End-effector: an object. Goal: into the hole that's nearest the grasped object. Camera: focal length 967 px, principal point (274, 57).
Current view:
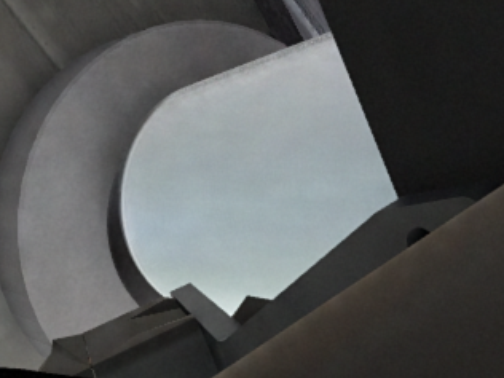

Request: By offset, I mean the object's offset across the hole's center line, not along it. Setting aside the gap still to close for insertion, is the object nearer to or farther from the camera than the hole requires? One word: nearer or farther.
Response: nearer
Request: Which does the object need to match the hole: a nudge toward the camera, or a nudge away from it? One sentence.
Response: It needs a nudge away from the camera.
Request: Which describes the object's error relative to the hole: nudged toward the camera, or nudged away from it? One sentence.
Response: It's nudged toward the camera.
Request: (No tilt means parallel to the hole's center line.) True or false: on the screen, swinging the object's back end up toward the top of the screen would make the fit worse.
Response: True
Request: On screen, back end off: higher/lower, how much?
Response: Higher, 5°
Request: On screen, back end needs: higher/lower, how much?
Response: Lower, 5°
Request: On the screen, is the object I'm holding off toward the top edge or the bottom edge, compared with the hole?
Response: top
